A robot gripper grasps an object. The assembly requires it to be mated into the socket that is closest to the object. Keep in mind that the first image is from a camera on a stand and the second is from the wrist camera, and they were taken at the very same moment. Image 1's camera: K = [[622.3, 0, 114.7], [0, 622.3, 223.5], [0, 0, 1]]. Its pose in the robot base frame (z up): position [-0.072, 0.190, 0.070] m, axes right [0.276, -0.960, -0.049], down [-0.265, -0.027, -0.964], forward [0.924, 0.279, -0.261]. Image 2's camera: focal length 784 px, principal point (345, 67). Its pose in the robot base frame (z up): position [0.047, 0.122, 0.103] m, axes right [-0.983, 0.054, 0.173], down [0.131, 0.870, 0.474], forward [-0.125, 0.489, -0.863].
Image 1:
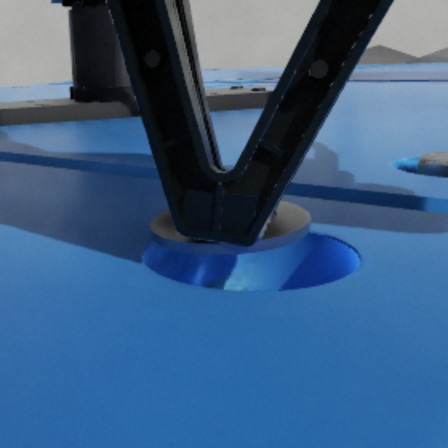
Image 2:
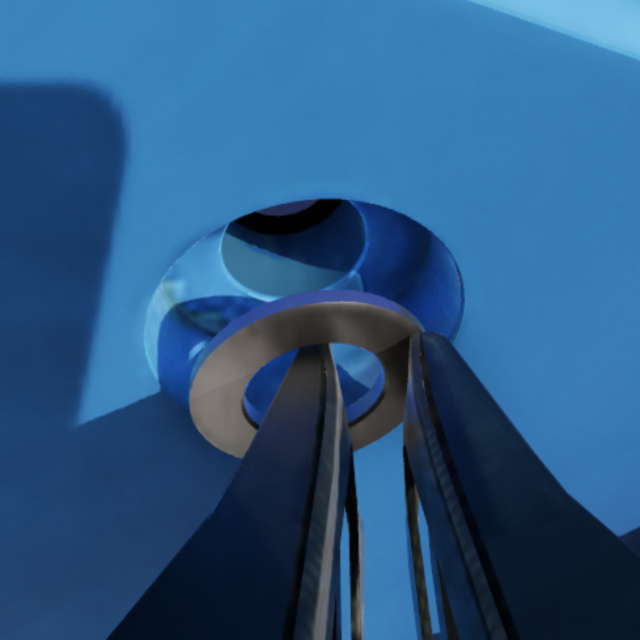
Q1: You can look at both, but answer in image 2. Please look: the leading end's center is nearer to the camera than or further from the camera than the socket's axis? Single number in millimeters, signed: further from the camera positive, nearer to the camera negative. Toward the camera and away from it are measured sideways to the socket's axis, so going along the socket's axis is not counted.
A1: 3.7

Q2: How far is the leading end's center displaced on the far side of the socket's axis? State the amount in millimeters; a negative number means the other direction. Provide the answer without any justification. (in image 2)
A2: 3.7

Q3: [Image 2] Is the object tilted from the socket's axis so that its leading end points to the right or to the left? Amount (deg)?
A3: Left, 1°

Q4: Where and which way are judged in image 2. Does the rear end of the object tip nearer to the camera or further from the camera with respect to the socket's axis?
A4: Further

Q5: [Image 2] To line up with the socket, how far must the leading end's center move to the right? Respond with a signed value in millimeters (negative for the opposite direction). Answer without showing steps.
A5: 0.7

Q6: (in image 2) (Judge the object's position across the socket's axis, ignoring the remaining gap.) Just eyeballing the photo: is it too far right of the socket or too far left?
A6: It's too far left.
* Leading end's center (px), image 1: (228, 230)
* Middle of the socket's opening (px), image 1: (248, 252)
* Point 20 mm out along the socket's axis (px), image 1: (248, 148)
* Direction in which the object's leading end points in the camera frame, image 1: [0.11, 0.96, 0.26]
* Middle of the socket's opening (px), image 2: (310, 326)
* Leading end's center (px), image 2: (312, 374)
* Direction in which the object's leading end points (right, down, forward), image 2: [-0.19, -0.52, 0.83]
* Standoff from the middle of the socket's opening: 4.2 mm
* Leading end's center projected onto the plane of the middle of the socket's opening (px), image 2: (308, 347)
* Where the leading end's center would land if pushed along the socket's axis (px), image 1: (228, 250)
